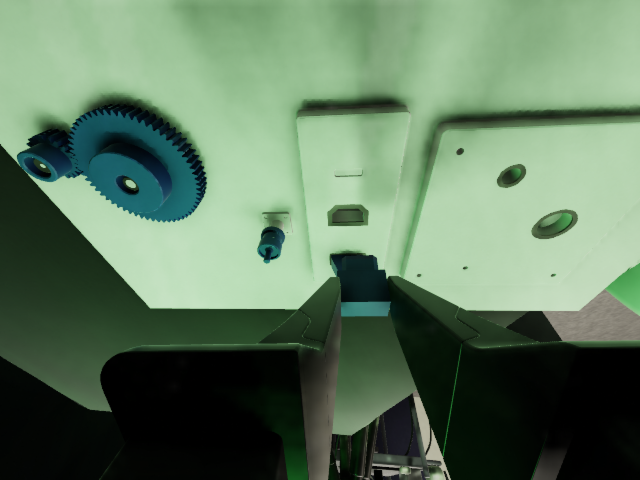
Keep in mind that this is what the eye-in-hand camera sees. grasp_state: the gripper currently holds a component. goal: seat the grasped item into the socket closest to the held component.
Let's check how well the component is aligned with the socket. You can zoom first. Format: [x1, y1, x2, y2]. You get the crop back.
[250, 190, 420, 360]
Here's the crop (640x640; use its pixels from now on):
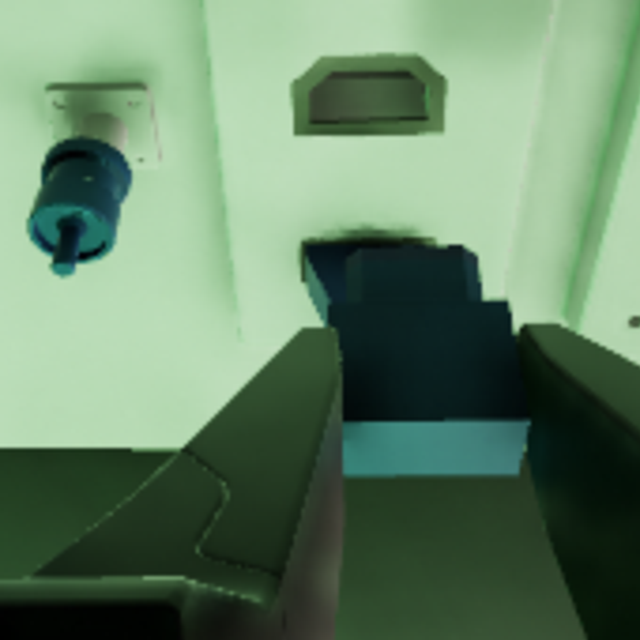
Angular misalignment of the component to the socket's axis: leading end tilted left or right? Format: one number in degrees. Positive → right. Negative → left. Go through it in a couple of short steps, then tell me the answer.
Leading end at (411, 265)
20 mm back along its center line: (423, 400)
If it were straight, that would be at (424, 395)
The difference has a component of 1.0 px left
At about 8.86 px/mm, that's 1.0 / 8.86 = 0.1 mm
Its back end leans asin(0.1 / 20) = 0° that way
Answer: 0
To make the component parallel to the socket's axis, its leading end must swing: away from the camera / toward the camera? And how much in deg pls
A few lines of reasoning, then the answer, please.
If it were straight, the component would be seen about 47° from end-on
It's seen about 51° from end-on
Its back end leans 51 - 47 = 4° away from the camera, so its leading end points toward the camera
Answer: away, 4°
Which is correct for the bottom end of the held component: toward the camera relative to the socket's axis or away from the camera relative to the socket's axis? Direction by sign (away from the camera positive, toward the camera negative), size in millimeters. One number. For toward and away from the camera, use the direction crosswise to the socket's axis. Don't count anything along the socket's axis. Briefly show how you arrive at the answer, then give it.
Leading end at (411, 265), socket at (369, 97)
Gap along the axis ≈ 33.2 mm
Pushed straight in, it lands at (395, 107)
Its miss has a component of 13.1 px away from the camera
Scale that way ≈ 5.15 px/mm
Offset = 13.1 / 5.15 = 2.5 mm
Answer: 2.5
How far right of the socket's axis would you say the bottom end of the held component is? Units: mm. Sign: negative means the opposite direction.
3.8
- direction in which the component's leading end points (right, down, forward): [0.04, -0.72, 0.70]
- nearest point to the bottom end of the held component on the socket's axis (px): (379, 254)
